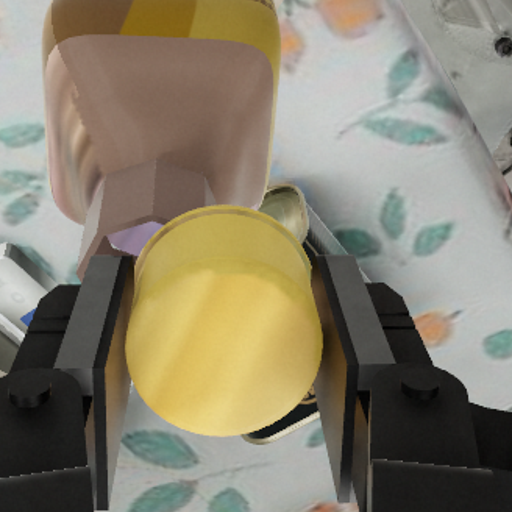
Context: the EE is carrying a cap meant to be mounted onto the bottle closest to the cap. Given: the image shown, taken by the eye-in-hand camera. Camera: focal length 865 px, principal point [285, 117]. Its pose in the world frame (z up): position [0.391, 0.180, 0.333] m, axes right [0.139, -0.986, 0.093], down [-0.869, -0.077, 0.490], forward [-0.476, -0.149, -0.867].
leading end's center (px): [223, 290]
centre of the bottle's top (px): [151, 274]
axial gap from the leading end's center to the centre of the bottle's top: 5.6 mm
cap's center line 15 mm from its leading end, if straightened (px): [225, 351]
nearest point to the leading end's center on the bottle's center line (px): [150, 295]
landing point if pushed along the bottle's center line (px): [222, 270]
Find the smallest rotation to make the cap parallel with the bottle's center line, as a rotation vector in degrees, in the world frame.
[3, -15, 0]
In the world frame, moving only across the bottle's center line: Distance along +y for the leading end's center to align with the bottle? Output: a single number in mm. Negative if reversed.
12.8
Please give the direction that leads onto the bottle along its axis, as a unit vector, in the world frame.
[0.00, 0.00, -1.00]
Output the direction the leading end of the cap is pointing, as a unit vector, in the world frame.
[-0.26, -0.04, -0.96]
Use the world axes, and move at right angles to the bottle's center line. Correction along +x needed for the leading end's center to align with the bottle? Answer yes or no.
no
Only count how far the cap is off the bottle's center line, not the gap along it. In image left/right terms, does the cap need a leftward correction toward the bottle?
Yes
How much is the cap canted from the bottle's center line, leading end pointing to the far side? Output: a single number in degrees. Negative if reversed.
15
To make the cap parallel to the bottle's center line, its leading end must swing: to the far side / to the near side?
near side
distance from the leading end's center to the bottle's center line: 12.9 mm
